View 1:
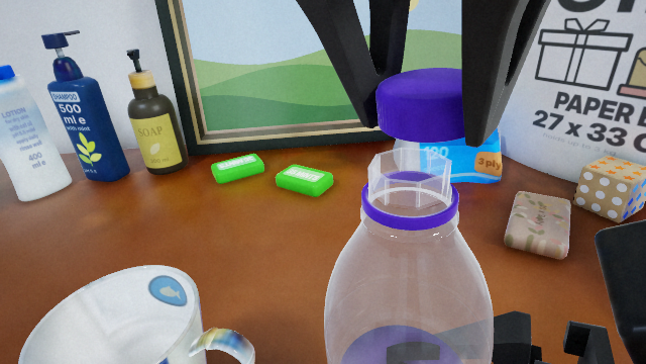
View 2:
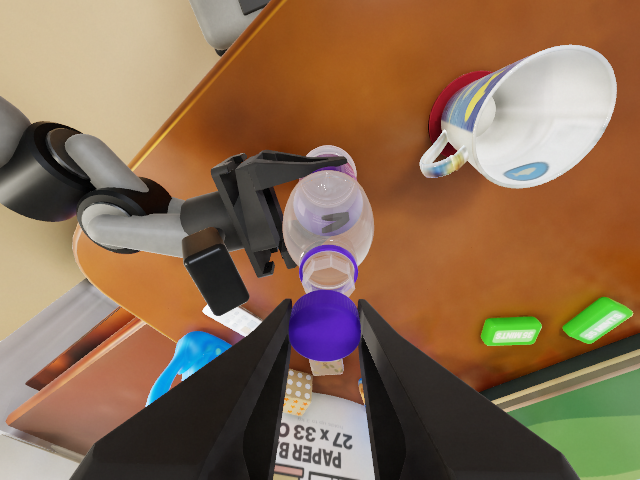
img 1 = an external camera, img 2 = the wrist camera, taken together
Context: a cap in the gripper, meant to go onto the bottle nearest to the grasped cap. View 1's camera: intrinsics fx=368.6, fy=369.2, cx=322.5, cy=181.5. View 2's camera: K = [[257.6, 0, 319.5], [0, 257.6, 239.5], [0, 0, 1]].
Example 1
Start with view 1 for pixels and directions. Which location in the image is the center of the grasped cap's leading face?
(429, 120)

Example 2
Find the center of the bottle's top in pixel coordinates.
(409, 163)

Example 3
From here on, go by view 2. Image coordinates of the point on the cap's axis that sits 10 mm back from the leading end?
(324, 334)

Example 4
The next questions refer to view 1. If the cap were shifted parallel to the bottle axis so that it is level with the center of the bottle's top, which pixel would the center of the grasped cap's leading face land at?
(427, 154)

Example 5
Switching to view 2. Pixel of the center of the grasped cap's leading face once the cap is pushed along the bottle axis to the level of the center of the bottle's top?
(324, 299)

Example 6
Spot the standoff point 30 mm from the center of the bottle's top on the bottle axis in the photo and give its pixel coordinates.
(328, 340)

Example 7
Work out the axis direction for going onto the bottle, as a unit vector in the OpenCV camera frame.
[0.03, -0.48, 0.88]

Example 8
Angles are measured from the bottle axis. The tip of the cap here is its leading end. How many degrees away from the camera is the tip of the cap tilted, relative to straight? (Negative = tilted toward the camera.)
4°

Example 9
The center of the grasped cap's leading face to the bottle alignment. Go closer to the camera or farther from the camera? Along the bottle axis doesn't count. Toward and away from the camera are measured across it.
Closer

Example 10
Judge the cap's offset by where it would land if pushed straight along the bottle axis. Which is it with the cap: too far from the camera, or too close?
Too far from the camera, 8 mm.

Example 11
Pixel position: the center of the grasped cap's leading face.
(324, 317)

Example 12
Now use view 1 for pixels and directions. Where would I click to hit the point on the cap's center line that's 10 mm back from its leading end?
(429, 86)

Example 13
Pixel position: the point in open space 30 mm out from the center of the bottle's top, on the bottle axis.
(413, 58)

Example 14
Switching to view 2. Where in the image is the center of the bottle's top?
(328, 286)

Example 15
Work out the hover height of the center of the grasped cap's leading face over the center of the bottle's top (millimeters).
11
